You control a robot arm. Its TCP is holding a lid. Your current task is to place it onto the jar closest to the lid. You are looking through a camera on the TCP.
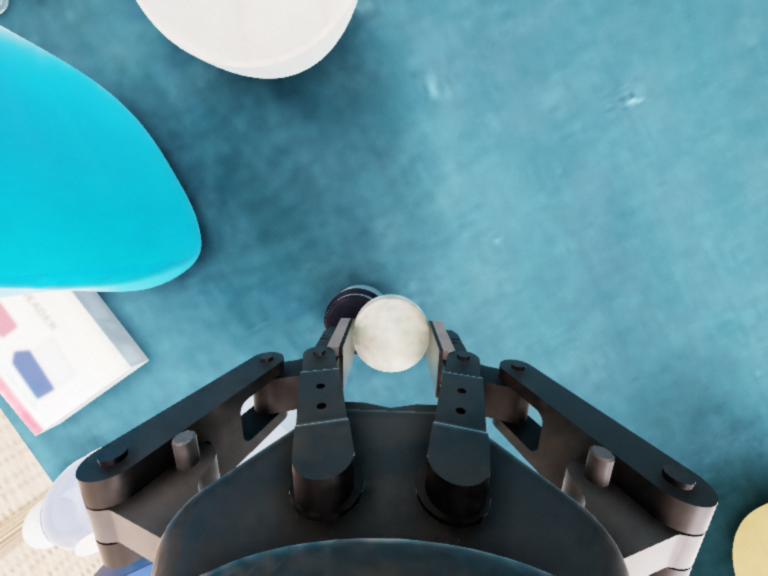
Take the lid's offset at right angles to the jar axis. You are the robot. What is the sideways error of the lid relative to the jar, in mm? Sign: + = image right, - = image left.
+20.5 mm
